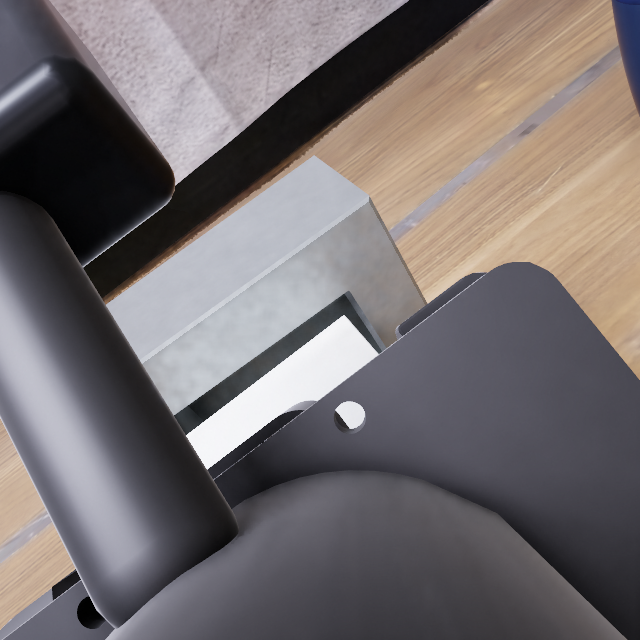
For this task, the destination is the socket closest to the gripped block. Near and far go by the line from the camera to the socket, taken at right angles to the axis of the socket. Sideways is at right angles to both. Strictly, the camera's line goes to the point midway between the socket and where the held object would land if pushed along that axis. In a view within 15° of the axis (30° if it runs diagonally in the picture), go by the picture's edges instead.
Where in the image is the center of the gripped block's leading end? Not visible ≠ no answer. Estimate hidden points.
(317,438)
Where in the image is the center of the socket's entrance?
(312,420)
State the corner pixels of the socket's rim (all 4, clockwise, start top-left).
(164,422), (349,290), (432,419), (283,526)
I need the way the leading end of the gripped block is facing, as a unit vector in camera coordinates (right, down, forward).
[-0.31, -0.40, 0.86]
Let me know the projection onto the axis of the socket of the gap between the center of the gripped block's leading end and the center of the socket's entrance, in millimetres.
5.1
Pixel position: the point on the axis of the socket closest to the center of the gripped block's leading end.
(317,430)
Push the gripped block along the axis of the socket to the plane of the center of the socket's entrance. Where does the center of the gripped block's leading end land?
(312,429)
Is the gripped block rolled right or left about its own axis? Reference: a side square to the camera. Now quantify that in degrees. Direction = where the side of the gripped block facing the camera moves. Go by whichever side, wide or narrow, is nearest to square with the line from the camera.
11 deg left
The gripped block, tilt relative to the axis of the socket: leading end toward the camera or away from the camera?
away
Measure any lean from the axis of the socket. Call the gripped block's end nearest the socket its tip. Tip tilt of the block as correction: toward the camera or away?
As correction, the tip should be tilted 5° toward the camera.
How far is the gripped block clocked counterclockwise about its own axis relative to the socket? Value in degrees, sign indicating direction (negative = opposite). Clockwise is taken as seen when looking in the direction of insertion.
1
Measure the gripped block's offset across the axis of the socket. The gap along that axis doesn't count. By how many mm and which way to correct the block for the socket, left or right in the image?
1.4 mm right
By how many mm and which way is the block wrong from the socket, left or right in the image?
1.4 mm left
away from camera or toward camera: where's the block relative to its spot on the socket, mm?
away from camera, 3.4 mm
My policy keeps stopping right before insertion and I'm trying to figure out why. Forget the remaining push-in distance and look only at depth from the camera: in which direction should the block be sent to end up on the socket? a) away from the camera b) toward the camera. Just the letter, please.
b
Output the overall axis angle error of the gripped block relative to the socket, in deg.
5
